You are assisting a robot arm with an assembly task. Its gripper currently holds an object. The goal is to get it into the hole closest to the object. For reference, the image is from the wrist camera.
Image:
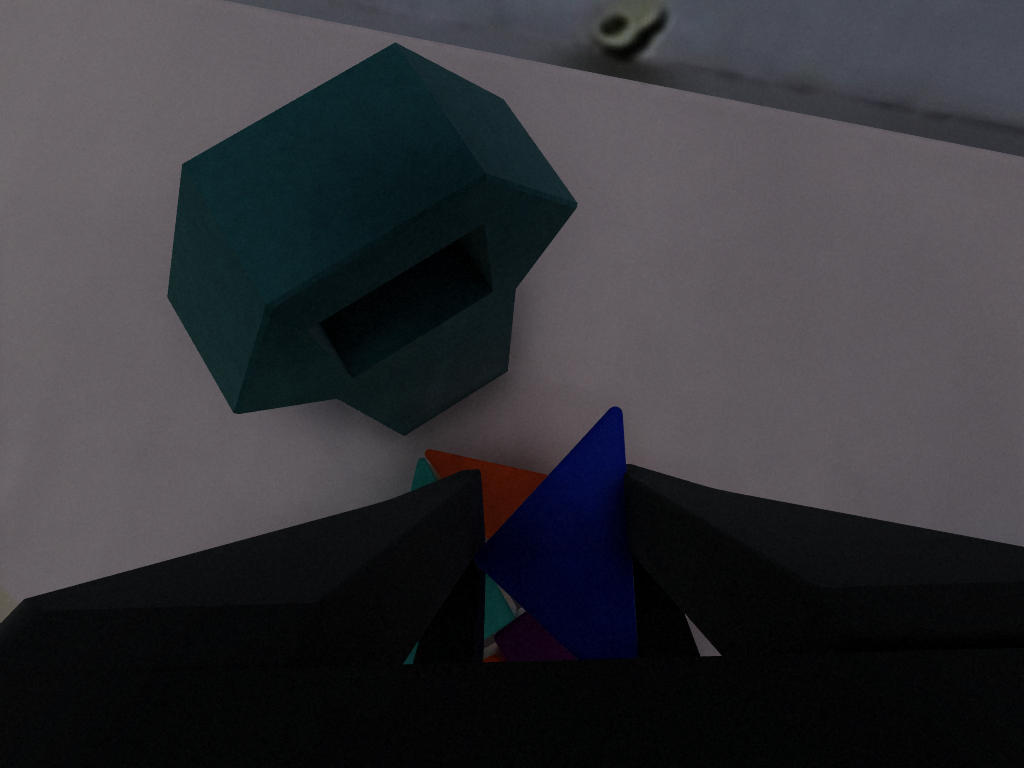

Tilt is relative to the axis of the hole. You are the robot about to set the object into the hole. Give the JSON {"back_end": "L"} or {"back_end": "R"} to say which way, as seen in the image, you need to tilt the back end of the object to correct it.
{"back_end": "L"}
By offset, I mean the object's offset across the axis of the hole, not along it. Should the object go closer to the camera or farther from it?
Farther
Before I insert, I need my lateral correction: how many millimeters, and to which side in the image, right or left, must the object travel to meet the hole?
2.0 mm, left
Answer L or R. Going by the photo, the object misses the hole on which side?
R
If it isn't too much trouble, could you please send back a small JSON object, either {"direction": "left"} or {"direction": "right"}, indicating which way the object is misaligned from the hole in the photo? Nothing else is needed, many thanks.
{"direction": "right"}
